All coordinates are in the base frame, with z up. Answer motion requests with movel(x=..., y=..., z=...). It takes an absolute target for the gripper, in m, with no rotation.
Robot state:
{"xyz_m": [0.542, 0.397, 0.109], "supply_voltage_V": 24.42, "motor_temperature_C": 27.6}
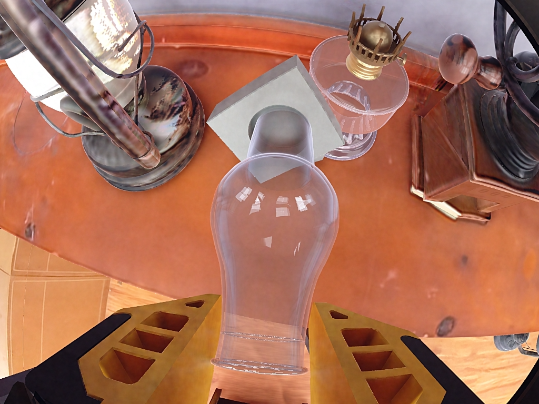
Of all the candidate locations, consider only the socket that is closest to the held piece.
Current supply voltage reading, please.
24.42 V
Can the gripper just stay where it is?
movel(x=0.542, y=0.397, z=0.109)
